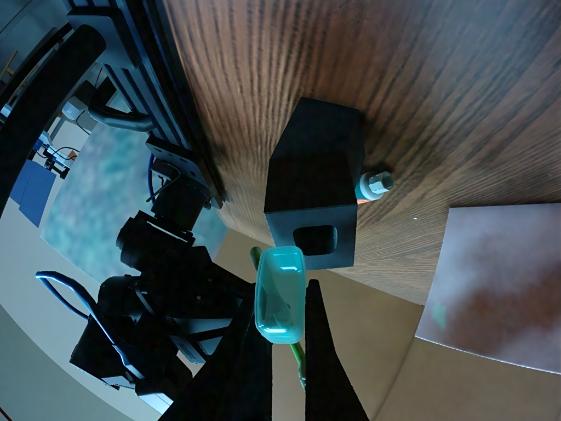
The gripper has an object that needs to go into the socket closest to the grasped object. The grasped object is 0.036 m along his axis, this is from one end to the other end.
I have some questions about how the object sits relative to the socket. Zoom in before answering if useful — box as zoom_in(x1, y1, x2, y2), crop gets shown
zoom_in(170, 160, 400, 390)
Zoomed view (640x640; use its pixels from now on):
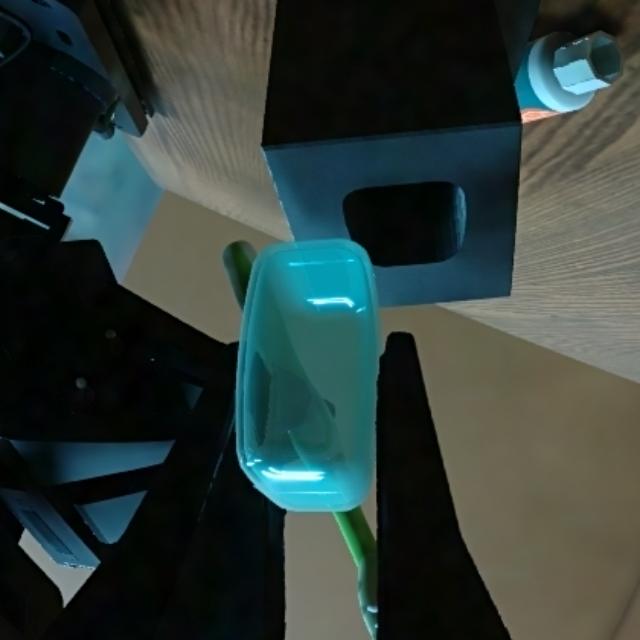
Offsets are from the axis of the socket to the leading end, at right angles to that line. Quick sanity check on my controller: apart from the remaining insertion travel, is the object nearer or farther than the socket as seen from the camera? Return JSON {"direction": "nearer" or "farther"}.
{"direction": "nearer"}
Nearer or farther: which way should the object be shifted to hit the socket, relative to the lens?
Farther
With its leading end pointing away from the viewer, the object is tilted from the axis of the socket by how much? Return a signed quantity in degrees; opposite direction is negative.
+1
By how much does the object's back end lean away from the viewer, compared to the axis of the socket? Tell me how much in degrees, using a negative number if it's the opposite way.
-1
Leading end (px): (321, 272)
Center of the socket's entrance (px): (406, 227)
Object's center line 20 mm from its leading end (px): (315, 389)
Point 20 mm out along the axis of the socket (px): (412, 334)
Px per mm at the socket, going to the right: 5.9
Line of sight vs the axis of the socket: 55°
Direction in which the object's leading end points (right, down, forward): [0.05, -0.72, 0.69]
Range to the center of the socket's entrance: 12.4 cm
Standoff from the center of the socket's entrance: 11.0 mm
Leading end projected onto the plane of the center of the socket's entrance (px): (322, 215)
